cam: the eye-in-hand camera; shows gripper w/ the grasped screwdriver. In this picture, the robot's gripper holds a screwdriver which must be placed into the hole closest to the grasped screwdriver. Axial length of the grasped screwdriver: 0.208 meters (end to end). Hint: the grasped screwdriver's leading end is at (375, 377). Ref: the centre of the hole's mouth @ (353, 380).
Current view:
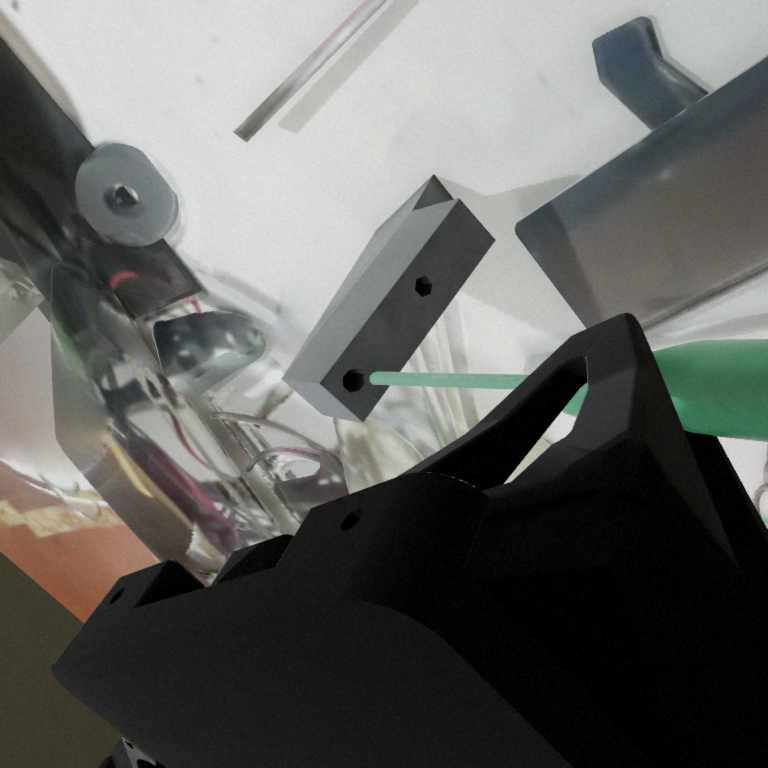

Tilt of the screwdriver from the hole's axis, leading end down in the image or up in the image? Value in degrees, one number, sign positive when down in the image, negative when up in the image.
1
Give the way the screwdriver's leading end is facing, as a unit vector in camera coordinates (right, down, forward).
[-0.37, -0.02, 0.93]
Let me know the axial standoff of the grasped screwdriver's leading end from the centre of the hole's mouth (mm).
16.9
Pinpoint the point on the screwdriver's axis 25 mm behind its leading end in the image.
(400, 378)
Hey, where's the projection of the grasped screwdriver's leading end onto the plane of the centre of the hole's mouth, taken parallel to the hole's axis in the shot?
(355, 376)
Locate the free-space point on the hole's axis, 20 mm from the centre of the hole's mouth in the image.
(377, 382)
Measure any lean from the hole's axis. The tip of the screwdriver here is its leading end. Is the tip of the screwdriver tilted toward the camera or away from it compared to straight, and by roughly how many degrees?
Away from the camera, 8°
